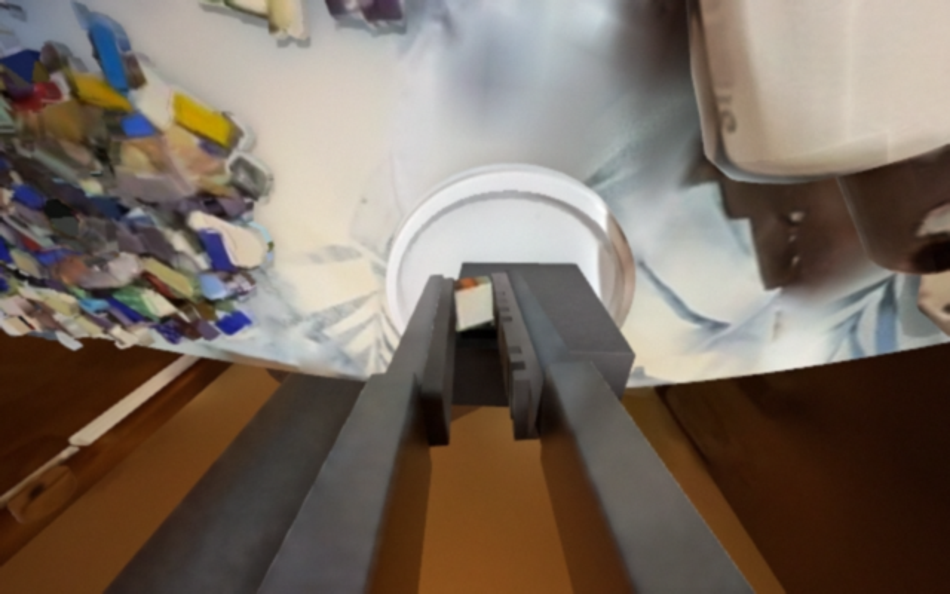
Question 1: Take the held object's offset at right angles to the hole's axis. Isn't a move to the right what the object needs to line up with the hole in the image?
Yes
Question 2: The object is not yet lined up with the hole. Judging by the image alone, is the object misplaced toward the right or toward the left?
Toward the left
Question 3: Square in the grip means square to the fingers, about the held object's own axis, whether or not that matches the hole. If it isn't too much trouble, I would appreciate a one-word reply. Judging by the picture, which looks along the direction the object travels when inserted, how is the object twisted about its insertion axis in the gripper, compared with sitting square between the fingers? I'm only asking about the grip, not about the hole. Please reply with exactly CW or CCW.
CCW
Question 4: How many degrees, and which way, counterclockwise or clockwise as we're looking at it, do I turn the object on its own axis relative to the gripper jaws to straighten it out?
15 degrees clockwise
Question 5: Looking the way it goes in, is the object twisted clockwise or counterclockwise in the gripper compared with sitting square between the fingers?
It's twisted counterclockwise in the gripper.
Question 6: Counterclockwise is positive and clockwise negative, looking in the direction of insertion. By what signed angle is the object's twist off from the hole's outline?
+20°
